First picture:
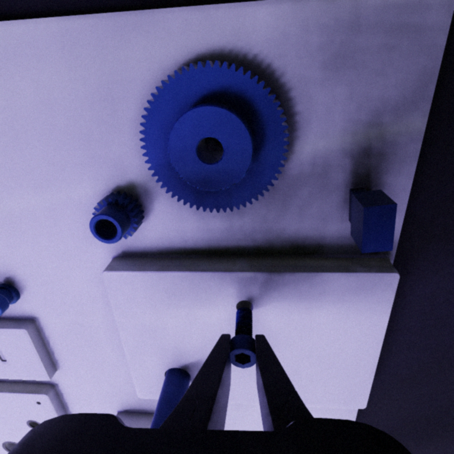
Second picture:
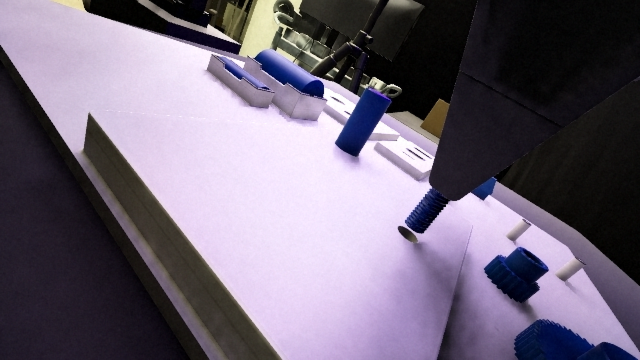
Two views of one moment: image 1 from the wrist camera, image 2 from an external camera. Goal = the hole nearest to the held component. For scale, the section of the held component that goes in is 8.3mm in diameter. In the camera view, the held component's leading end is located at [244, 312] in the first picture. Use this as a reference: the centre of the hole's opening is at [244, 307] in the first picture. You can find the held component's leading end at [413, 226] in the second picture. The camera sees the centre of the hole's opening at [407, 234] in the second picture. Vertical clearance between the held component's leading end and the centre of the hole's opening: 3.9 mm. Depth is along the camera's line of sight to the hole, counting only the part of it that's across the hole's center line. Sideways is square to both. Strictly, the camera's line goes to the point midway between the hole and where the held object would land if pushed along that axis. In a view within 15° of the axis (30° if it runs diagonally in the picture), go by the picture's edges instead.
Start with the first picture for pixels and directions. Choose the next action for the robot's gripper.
It's lined up and straight, so guide it straight in.
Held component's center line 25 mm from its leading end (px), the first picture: [242, 352]
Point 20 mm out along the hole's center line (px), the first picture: [243, 336]
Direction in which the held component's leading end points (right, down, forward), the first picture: [0.08, -0.46, 0.89]
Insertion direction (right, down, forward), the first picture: [0.08, -0.45, 0.89]
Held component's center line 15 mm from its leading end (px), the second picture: [438, 196]
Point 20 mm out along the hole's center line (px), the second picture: [440, 194]
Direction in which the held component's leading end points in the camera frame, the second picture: [-0.45, 0.80, 0.40]
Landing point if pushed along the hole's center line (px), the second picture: [408, 233]
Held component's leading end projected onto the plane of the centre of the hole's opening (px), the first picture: [244, 307]
